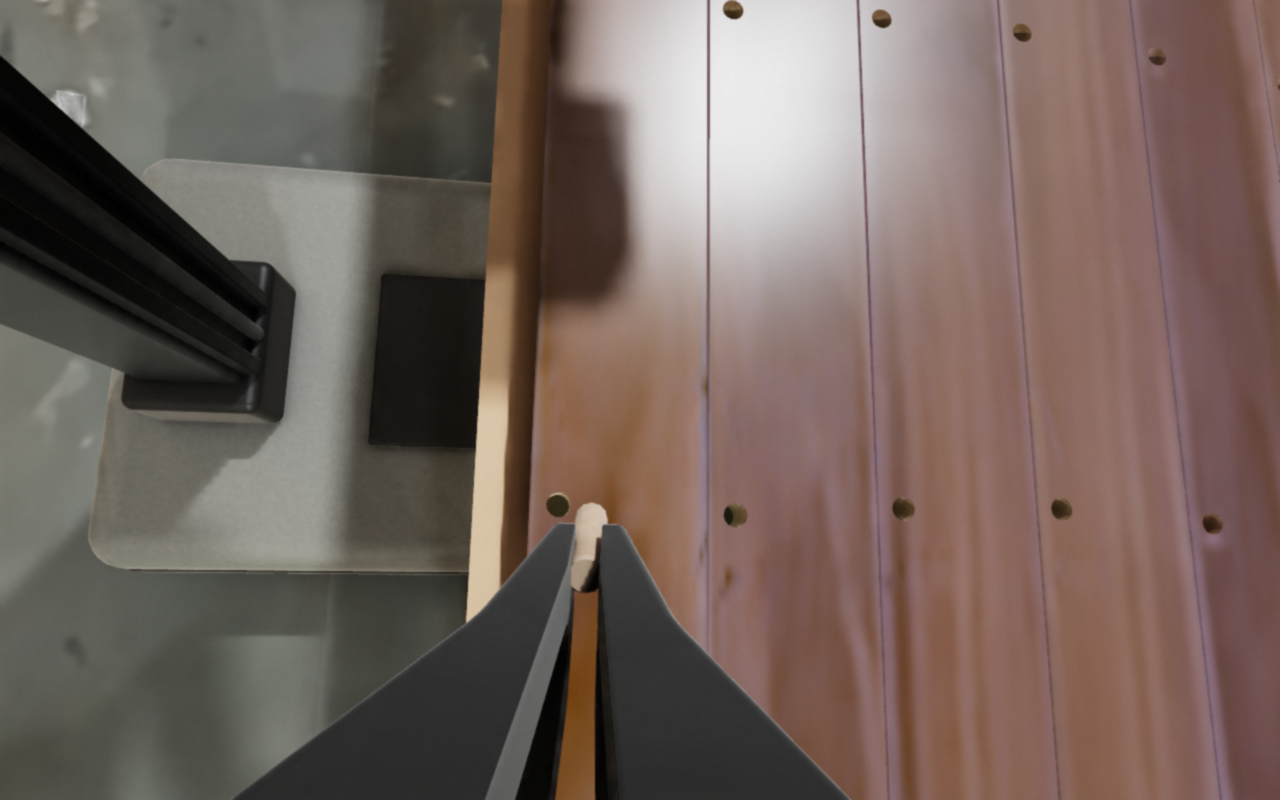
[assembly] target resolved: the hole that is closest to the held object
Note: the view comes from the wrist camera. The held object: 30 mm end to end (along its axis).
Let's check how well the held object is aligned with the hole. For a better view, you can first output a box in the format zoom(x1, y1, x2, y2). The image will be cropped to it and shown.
zoom(520, 450, 650, 580)
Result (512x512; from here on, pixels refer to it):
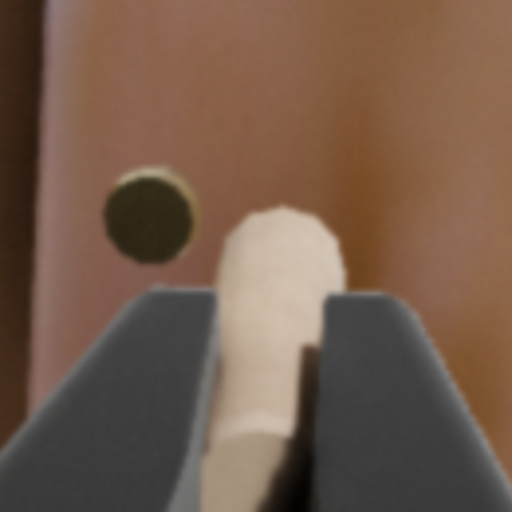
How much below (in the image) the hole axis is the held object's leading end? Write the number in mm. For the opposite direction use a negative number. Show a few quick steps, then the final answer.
Leading end at [281, 265], hole at [153, 214]
Gap along the axis ≈ 30.9 mm
Pushed straight in, it lands at [240, 276]
Its miss has a component of 61.7 px down in the image
Scale that way ≈ 18.33 px/mm
Offset = 61.7 / 18.33 = 3.4 mm
Answer: +3.4
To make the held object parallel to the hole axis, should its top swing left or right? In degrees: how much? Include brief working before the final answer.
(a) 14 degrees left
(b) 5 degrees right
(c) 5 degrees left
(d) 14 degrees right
Leading end at [281, 265]
30 mm back along its center line: [258, 496]
If it were straight, that would be at [344, 246]
The difference has a component of 80.6 px left
At about 28.6 px/mm, that's 80.6 / 28.6 = 2.8 mm
Its top leans asin(2.8 / 30) = 5° that way, so its leading end points right
Answer: b
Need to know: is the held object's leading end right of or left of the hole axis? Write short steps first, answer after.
Leading end at [281, 265], hole at [153, 214]
Gap along the axis ≈ 30.9 mm
Pushed straight in, it lands at [240, 276]
Its miss has a component of 88.0 px right
Scale that way ≈ 18.19 px/mm
Offset = 88.0 / 18.19 = 4.8 mm
Answer: right
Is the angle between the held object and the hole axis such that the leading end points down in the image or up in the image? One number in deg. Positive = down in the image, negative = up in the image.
-17
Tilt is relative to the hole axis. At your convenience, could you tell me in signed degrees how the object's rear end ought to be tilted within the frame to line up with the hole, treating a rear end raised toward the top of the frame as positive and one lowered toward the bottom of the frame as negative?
+17°
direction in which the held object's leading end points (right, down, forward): [-0.04, -0.11, 0.99]
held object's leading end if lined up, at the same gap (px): [174, 188]
